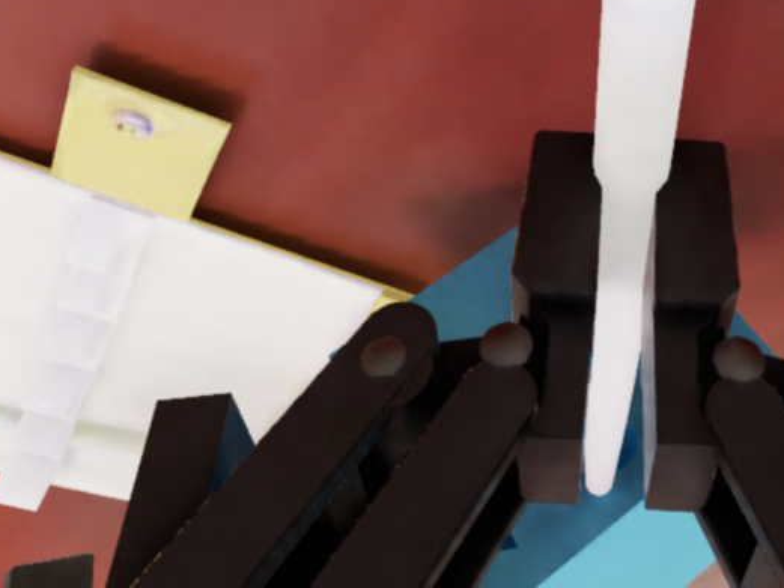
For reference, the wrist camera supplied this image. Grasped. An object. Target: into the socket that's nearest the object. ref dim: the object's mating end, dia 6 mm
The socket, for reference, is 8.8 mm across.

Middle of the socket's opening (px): (613,444)
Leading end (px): (598,484)
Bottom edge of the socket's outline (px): (612,471)
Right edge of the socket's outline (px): (638,440)
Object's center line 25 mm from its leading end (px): (605,415)
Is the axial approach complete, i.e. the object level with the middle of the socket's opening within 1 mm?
Yes
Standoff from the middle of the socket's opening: 0.4 mm
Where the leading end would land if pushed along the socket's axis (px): (599,485)
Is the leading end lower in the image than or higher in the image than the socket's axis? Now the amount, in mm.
6.5 mm lower
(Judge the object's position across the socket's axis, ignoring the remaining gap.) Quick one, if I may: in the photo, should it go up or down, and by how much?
Up, 6.5 mm
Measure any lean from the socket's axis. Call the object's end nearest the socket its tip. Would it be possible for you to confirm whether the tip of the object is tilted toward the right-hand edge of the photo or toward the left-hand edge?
It is tilted toward the left-hand edge.
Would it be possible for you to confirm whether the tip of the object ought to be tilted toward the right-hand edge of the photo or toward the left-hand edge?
It ought to be tilted toward the right-hand edge.
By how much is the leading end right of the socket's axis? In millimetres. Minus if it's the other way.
-2.2
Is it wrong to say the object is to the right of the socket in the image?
Yes
